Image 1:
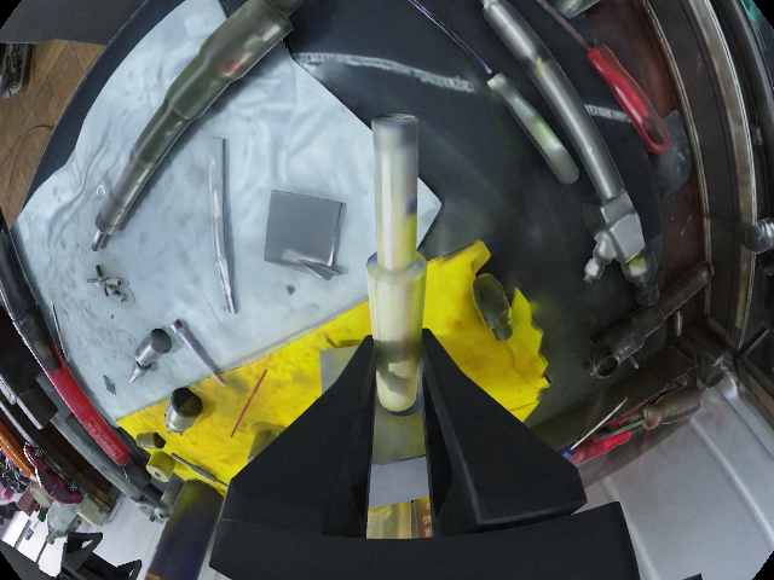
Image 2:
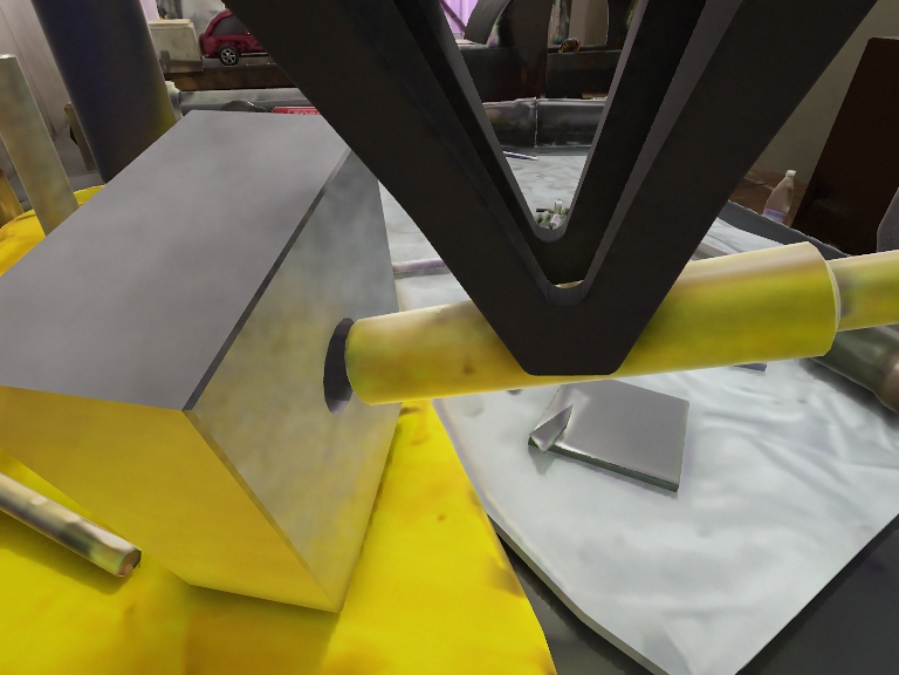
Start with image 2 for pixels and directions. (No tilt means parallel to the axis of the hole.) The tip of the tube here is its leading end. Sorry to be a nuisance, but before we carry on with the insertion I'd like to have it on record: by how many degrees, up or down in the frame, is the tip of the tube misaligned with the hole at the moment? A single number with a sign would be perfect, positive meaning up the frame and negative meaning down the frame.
-13°
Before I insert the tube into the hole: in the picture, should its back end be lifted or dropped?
Dropped
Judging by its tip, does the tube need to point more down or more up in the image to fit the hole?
up
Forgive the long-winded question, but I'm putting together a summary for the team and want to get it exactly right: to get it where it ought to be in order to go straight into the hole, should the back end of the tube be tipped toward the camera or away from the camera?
Away
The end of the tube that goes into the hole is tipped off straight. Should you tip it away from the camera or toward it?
toward
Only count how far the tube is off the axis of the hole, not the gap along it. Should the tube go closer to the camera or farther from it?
Closer
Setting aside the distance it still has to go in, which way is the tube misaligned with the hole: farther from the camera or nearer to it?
Farther
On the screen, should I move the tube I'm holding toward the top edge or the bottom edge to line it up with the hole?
bottom
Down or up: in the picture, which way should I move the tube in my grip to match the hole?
down
